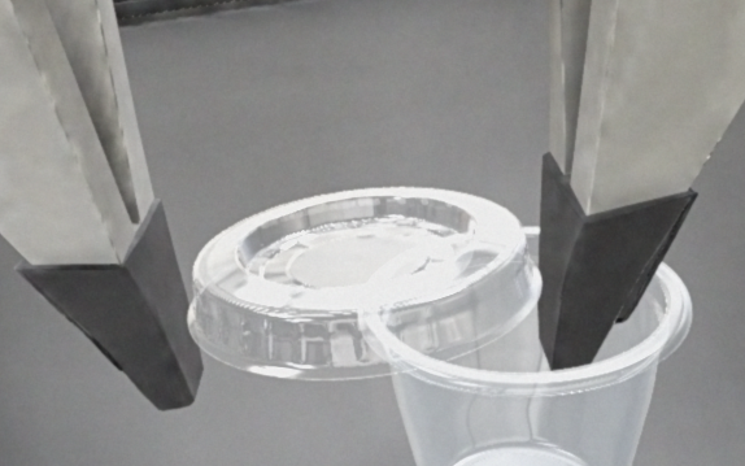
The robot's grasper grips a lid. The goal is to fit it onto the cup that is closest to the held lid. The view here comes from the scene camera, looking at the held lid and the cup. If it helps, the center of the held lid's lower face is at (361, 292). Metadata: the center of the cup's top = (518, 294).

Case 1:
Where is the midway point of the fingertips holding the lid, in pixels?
(370, 383)
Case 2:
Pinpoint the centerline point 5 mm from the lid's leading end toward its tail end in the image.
(357, 258)
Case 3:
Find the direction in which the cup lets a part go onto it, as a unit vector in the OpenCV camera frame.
[0.12, 0.87, 0.47]
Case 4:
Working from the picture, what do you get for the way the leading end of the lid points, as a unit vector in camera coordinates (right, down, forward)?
[0.14, 0.91, 0.40]
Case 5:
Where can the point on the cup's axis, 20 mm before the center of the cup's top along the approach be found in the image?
(516, 154)
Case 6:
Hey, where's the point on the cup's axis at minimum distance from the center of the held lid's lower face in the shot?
(518, 275)
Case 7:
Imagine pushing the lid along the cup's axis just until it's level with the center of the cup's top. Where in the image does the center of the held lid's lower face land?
(363, 310)
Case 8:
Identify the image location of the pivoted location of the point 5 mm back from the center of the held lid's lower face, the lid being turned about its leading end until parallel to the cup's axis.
(358, 259)
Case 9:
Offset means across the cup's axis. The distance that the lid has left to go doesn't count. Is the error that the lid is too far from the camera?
No
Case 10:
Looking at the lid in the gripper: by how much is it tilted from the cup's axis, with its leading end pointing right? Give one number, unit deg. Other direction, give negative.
2
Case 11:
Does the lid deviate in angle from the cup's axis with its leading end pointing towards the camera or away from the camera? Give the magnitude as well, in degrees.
towards, 4 degrees
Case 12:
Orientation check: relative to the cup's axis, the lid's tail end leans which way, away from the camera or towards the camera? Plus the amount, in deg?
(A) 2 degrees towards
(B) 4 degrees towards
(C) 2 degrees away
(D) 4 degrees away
D
